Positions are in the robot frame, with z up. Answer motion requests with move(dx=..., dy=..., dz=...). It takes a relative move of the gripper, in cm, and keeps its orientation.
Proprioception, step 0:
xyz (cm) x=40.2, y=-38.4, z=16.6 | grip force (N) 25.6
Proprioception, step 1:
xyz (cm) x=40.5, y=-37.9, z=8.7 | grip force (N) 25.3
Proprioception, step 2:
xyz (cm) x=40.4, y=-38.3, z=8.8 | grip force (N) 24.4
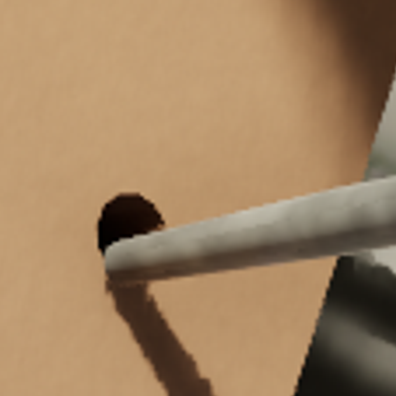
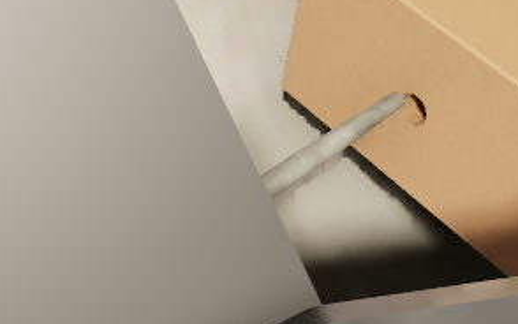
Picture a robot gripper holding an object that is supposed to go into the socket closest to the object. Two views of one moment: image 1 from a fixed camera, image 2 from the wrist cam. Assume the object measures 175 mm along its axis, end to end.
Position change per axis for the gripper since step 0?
x=0.2, y=0.1, z=-7.8

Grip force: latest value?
24.4 N
